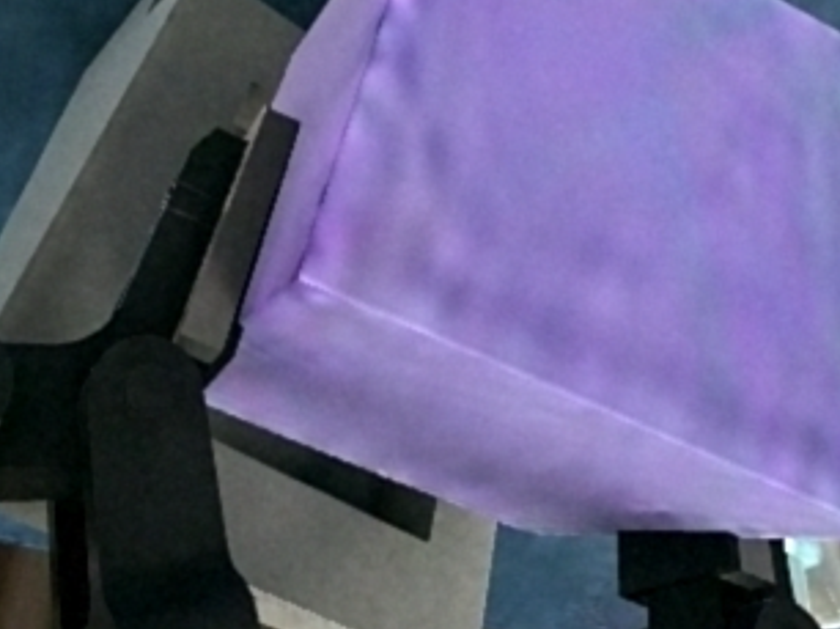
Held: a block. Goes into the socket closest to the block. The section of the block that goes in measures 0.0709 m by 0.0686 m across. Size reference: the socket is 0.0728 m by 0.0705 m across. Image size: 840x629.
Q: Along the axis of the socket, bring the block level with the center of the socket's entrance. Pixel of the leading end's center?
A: [331, 297]
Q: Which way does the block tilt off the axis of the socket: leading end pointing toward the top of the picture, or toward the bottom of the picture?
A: down
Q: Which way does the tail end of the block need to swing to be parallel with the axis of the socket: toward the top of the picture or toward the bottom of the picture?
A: down
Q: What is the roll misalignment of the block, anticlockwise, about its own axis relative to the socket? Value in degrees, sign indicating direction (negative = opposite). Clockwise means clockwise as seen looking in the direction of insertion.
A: 1
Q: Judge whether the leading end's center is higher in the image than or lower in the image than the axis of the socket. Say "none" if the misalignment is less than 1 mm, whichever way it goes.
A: none
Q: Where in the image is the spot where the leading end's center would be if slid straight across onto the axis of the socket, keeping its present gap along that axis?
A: [403, 274]
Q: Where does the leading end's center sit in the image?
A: [400, 273]
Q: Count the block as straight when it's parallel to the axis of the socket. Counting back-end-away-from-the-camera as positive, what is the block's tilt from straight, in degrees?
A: -13 degrees
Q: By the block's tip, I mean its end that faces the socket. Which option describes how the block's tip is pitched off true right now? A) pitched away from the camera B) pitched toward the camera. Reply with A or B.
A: A
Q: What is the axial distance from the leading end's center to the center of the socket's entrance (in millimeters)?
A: 23.7 mm
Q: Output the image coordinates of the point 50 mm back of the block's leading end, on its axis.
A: [542, 189]
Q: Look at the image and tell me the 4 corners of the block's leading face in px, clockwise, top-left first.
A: [291, 54], [579, 191], [530, 536], [156, 385]
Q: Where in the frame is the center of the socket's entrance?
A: [334, 297]
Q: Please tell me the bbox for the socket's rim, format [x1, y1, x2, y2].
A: [112, 79, 486, 545]
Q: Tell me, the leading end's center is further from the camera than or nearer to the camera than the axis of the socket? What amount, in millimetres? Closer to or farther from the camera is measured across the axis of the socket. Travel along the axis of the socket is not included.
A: nearer, 0.7 mm
